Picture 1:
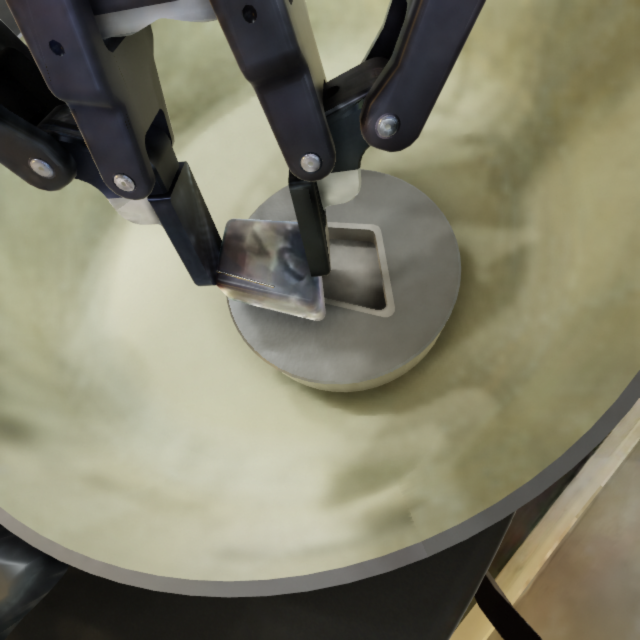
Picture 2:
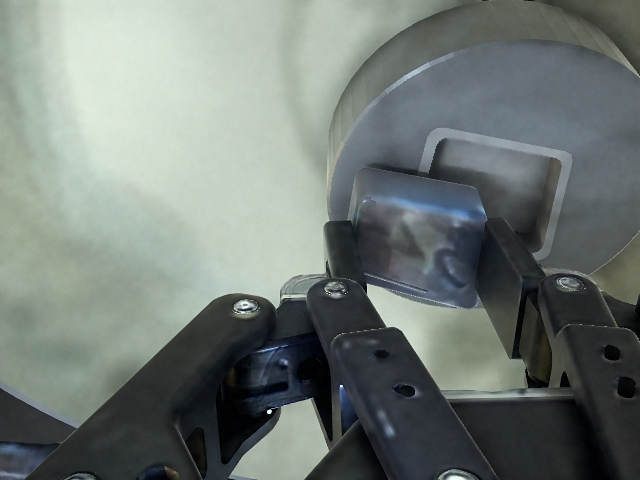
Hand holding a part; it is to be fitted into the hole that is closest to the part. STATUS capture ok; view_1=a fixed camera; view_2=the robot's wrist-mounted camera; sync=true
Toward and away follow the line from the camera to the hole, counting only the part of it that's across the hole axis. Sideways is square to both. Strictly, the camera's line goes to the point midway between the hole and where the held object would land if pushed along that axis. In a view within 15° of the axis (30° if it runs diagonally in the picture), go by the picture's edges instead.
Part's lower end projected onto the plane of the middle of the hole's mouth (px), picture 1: [283, 283]

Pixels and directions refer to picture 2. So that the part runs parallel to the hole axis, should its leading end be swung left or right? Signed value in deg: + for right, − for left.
+2
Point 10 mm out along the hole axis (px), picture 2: [499, 221]
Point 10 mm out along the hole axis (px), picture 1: [333, 253]
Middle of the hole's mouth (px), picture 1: [336, 265]
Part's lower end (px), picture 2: [415, 224]
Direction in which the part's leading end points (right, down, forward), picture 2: [0.01, -0.63, 0.78]
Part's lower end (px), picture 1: [279, 278]

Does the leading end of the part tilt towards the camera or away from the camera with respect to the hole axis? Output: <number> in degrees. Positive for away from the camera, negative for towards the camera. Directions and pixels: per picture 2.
+3
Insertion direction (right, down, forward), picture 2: [0.02, -0.67, 0.74]
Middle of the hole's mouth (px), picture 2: [493, 199]
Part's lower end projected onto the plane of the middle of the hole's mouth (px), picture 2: [413, 213]
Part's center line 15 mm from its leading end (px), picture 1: [268, 258]

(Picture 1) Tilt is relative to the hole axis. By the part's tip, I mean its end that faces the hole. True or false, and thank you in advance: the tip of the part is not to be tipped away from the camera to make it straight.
False
